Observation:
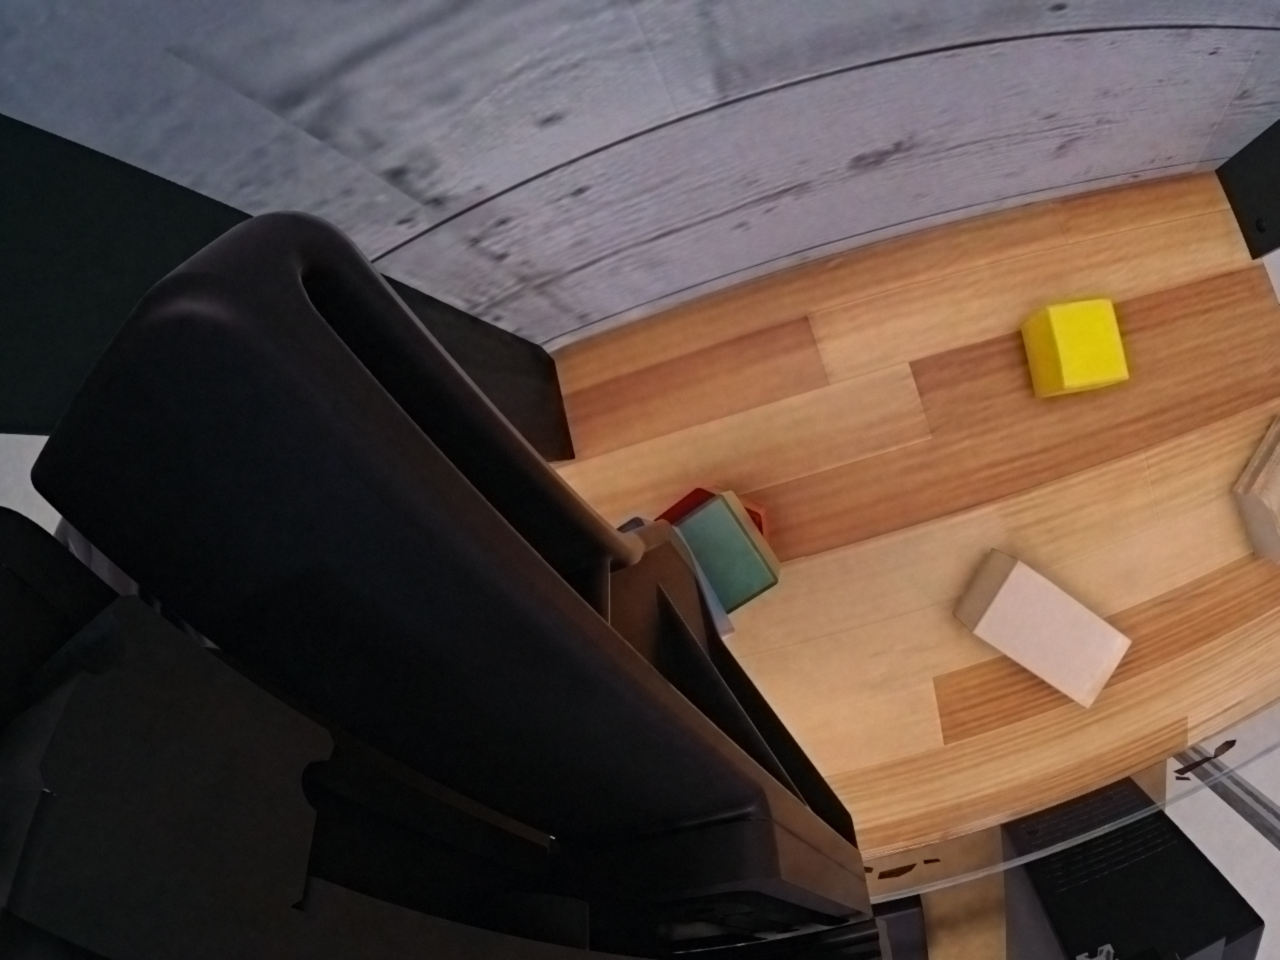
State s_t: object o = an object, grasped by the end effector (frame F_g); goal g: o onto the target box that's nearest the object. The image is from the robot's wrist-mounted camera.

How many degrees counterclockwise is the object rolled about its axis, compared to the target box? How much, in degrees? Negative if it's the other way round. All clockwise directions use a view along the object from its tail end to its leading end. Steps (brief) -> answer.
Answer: Across its leading end, its midline runs from (632, 554) to (688, 659)
Matched to the target box, that would run from (631, 554) to (689, 658)
So it's rolled about 1° clockwise
So: -1
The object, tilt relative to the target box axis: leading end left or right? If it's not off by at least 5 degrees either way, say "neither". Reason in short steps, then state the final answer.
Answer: Leading end at (659, 605)
10 mm back along its center line: (645, 607)
If it were straight, that would be at (650, 614)
The difference has a component of 5.3 px left
At about 4.12 px/mm, that's 5.3 / 4.12 = 1.3 mm
Its tail end leans asin(1.3 / 10) = 7° that way, so its leading end points right
So: right
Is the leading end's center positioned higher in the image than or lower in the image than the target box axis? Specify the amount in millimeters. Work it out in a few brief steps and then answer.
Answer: Leading end at (659, 605), target box at (704, 567)
Gap along the axis ≈ 12.5 mm
Pushed straight on, it lands at (670, 596)
Its miss has a component of 30.1 px down in the image
Scale that way ≈ 3.65 px/mm
Offset = 30.1 / 3.65 = 8.2 mm
So: 8.2 mm lower
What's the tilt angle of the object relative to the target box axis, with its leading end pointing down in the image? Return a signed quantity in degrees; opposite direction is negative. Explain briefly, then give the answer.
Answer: Leading end at (659, 605)
10 mm back along its center line: (645, 607)
If it were straight, that would be at (650, 614)
The difference has a component of 6.8 px up in the image
At about 4.09 px/mm, that's 6.8 / 4.09 = 1.7 mm
Its tail end leans asin(1.7 / 10) = 10° that way, so its leading end points down in the image
So: 10
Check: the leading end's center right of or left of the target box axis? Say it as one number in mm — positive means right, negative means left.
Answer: -9.4
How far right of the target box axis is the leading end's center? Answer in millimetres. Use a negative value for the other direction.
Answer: -9.4
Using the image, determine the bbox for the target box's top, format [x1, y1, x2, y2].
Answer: [631, 491, 780, 639]
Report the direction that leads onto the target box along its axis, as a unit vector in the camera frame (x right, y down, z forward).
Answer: [0.25, -0.02, 0.97]
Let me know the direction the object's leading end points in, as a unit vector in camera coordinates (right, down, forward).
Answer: [0.37, 0.15, 0.92]
